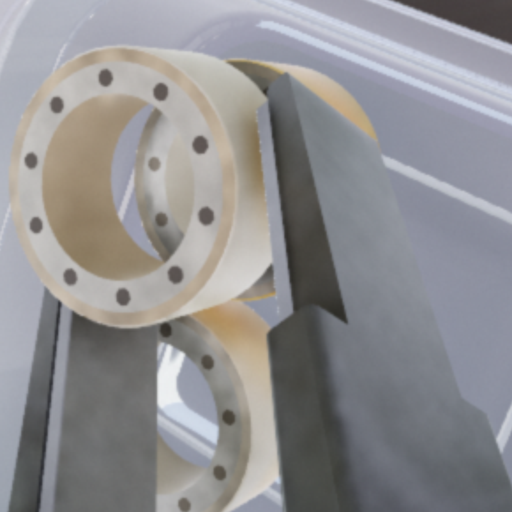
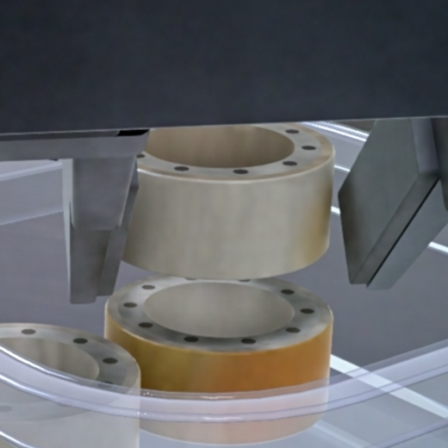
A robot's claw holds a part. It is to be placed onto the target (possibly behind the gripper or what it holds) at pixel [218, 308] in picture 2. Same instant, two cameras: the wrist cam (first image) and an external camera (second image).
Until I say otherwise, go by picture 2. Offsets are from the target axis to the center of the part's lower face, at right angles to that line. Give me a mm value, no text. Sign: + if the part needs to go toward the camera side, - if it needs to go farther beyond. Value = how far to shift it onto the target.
1.1
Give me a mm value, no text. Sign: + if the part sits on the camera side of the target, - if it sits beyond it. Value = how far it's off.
-1.1
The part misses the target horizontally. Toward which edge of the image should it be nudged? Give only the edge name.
right
